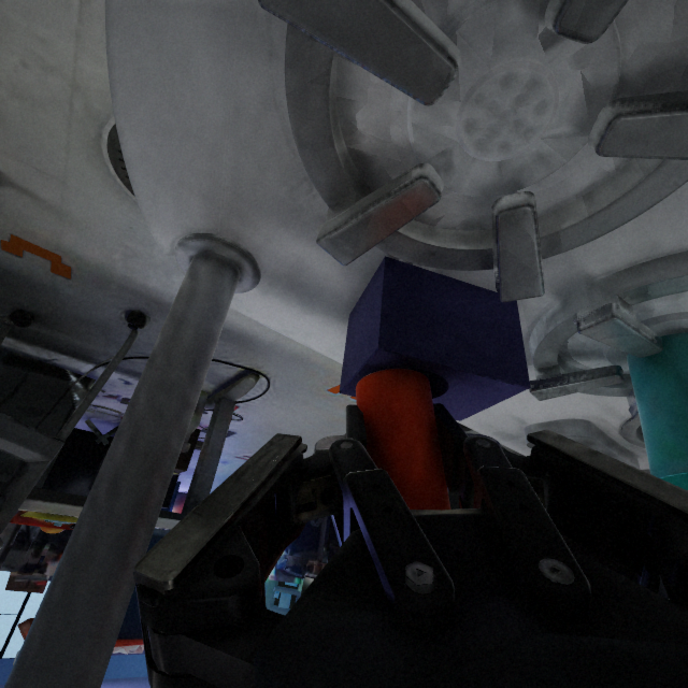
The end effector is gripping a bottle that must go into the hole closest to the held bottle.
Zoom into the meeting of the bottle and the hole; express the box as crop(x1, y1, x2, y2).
crop(260, 290, 520, 550)
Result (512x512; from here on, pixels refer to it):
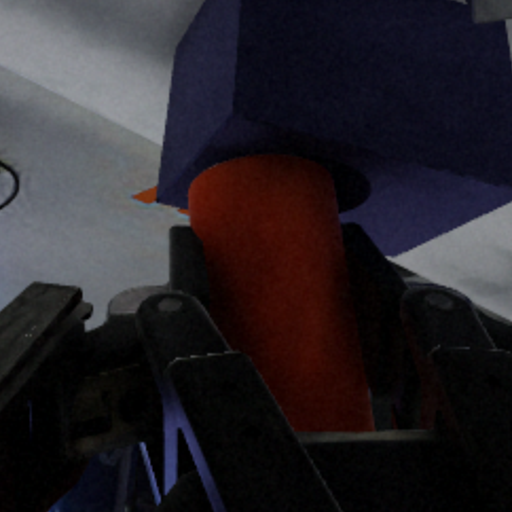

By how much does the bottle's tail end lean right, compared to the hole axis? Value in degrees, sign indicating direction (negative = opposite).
8

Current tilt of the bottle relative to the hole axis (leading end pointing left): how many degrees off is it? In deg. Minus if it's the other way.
8

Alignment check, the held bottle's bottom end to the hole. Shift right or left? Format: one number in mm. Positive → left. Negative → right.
-8.2

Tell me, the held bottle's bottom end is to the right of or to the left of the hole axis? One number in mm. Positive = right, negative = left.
-8.2

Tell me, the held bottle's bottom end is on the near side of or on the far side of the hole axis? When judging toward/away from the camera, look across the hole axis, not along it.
Near side

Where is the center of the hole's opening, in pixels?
(293, 188)

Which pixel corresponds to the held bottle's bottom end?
(259, 185)

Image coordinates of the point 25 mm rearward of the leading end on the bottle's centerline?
(270, 287)

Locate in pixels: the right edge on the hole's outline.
(371, 193)

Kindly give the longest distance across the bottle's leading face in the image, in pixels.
144

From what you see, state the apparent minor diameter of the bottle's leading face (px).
62

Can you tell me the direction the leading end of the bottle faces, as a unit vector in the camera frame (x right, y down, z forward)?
[-0.03, -0.85, 0.53]

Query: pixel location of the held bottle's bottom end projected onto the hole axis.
(292, 198)

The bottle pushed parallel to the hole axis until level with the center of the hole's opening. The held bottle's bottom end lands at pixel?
(260, 175)
